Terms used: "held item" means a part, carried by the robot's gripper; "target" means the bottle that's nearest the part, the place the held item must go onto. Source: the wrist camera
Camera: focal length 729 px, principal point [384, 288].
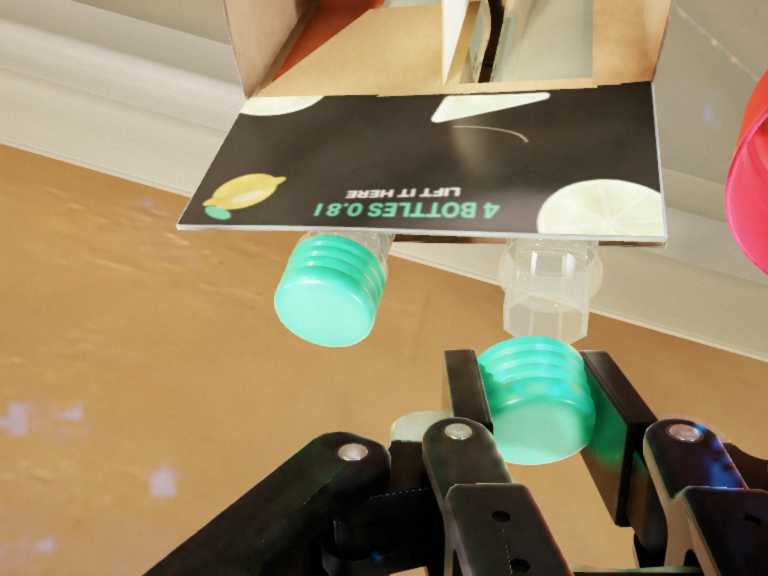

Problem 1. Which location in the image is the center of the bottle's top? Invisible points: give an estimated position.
[545, 321]

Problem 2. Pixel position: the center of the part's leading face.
[526, 371]

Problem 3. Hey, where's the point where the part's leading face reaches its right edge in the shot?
[584, 369]

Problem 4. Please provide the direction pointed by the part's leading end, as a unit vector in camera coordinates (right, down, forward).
[0.01, -0.70, 0.72]

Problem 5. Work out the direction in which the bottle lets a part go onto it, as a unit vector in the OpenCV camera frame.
[0.21, -0.71, 0.67]

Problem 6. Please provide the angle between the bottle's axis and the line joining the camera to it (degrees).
48

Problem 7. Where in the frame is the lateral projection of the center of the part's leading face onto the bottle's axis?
[541, 362]

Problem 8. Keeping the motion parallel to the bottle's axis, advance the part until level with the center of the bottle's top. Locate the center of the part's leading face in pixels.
[530, 331]

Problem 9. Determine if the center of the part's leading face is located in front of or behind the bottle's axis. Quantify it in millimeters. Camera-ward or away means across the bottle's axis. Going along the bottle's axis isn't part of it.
4.1 mm behind

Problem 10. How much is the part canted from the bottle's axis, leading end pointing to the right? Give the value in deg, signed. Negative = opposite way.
-12

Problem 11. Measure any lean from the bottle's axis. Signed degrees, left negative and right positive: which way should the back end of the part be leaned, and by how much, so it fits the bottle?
-12°
